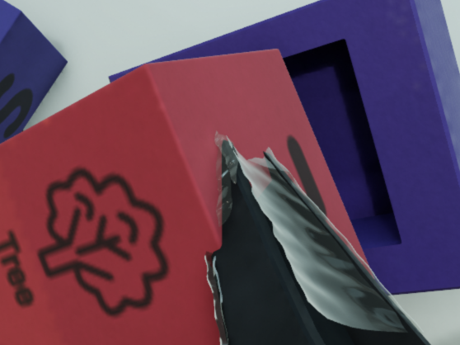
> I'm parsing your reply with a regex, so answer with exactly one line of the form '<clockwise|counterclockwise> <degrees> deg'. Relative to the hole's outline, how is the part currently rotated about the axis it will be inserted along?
counterclockwise 7.9 deg
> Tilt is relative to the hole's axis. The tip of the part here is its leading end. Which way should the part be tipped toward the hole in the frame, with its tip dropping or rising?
rising
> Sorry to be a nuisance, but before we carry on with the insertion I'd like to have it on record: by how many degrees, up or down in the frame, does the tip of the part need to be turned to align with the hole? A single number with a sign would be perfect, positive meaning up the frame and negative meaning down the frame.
+3.1°
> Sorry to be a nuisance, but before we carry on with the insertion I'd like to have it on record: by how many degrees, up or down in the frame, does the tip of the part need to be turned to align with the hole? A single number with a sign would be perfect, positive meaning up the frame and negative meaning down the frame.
+3.1°
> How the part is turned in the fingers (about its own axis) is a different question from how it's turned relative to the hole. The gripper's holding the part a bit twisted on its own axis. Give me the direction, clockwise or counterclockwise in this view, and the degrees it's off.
Clockwise, 6.1°
